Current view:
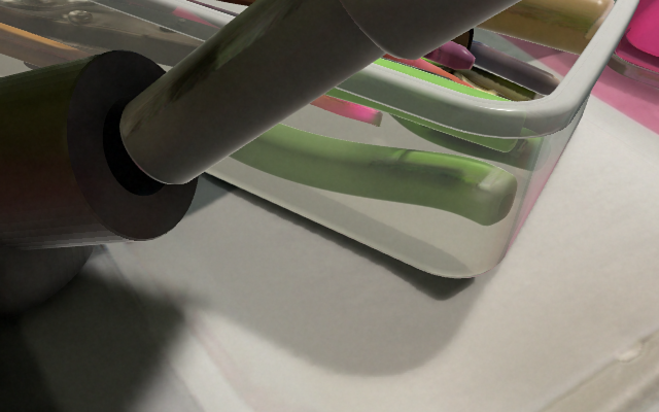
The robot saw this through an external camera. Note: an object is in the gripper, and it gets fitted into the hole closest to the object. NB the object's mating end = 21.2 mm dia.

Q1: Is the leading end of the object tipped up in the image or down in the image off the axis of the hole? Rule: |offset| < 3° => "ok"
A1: Down
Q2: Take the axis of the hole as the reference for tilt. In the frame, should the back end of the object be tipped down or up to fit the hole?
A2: down
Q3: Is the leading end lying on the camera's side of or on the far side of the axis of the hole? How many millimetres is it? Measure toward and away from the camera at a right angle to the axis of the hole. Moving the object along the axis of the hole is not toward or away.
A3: 0 mm
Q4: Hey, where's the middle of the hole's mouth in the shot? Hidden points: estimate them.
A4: (140,145)
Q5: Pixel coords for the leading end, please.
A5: (156,144)
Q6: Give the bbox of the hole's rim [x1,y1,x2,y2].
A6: [102, 94, 173, 195]
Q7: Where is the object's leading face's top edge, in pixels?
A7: (135,101)
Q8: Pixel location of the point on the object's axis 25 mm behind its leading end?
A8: (238,84)
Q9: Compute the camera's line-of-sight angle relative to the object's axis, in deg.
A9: 53
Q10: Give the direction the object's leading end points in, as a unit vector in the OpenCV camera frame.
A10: [-0.76, 0.43, 0.48]
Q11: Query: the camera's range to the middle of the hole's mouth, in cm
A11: 16.9 cm
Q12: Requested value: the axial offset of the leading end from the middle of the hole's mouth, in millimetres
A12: 5
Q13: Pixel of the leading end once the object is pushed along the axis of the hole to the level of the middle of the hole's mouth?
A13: (141,146)
